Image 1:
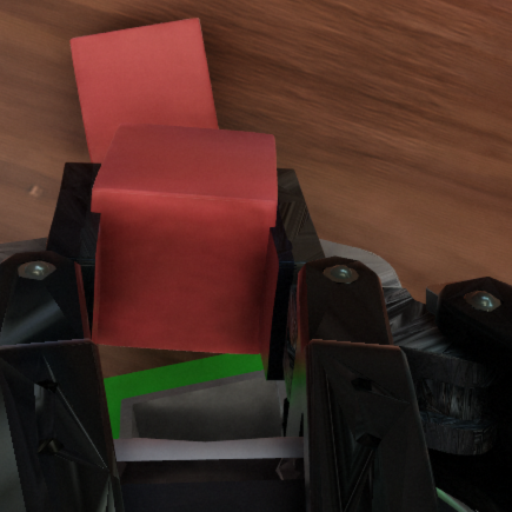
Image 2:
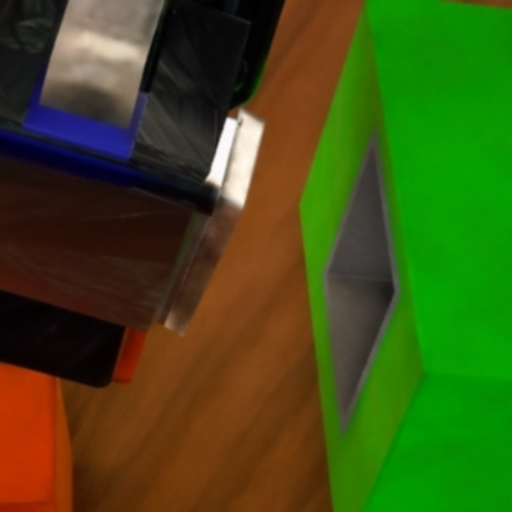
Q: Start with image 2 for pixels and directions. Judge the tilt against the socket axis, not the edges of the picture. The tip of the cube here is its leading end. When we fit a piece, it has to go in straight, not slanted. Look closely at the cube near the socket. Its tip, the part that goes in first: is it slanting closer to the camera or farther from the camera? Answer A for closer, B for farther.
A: A

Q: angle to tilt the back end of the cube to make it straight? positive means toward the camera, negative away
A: +7°

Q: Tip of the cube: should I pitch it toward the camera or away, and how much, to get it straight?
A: Away, 7°

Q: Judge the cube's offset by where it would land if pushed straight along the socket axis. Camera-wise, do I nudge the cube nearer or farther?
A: farther

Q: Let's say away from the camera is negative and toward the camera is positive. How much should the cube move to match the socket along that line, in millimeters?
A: -1.3 mm

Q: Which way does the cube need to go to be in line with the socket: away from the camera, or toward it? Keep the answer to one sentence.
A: It needs to go away from the camera.

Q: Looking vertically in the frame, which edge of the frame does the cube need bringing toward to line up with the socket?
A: The bottom edge

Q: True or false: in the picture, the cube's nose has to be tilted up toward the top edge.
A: True

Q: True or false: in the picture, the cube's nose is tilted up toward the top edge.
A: False

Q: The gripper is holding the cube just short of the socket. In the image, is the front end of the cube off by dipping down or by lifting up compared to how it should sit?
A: down
